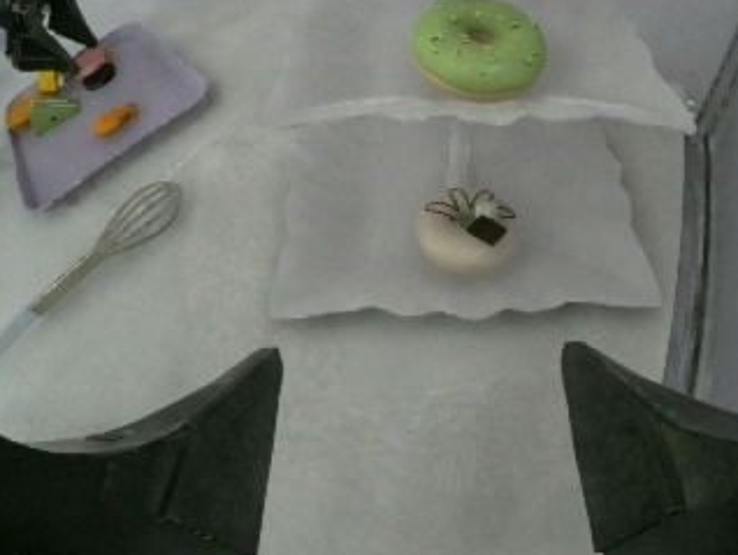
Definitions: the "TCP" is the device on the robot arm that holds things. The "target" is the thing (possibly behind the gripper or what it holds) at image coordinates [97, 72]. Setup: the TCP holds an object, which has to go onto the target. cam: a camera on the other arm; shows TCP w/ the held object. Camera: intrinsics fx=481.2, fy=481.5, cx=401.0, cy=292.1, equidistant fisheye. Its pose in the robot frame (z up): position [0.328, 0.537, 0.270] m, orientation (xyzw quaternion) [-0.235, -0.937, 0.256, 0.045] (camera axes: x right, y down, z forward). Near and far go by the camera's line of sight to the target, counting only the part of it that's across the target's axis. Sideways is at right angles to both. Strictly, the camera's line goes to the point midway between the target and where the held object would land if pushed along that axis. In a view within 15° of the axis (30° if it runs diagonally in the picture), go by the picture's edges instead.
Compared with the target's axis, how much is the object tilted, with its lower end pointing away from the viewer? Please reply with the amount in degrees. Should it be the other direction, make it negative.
5
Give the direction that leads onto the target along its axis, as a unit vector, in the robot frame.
[0.00, 0.00, -1.00]
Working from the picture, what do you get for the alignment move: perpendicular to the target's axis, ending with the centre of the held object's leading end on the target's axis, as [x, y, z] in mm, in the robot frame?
[-5.1, 0.2, 0.0]
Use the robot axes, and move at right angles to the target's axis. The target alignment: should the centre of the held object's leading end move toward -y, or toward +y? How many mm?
Hard to tell from this view: probably between 19.0 mm -y and 9.0 mm +y. A closer look or another angle would help.
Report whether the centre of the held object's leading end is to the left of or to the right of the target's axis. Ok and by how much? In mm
Hard to tell from this view: somewhere between 15.0 mm left and 2.0 mm left. A closer look or another angle would help.
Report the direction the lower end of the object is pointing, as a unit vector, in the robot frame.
[-0.07, -0.11, -0.99]
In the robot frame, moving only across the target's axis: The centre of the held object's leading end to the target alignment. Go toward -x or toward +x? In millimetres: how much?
Hard to tell from this view: somewhere between 15.0 mm -x and 2.0 mm -x. A closer look or another angle would help.
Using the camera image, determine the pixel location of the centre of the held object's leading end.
(89, 65)
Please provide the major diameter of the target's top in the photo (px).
37 px
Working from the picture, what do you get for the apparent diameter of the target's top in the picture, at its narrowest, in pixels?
13 px
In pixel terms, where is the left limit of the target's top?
(81, 82)
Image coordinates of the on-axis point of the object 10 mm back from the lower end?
(85, 60)
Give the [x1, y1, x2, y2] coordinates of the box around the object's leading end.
[74, 53, 104, 78]
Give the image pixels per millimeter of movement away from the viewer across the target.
0.3
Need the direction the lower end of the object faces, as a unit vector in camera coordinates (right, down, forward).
[0.05, 0.39, 0.92]
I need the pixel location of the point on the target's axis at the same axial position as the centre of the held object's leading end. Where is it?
(93, 64)
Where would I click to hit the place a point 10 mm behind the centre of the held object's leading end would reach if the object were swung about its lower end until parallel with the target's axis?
(86, 59)
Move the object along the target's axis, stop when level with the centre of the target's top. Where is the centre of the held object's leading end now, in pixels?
(94, 74)
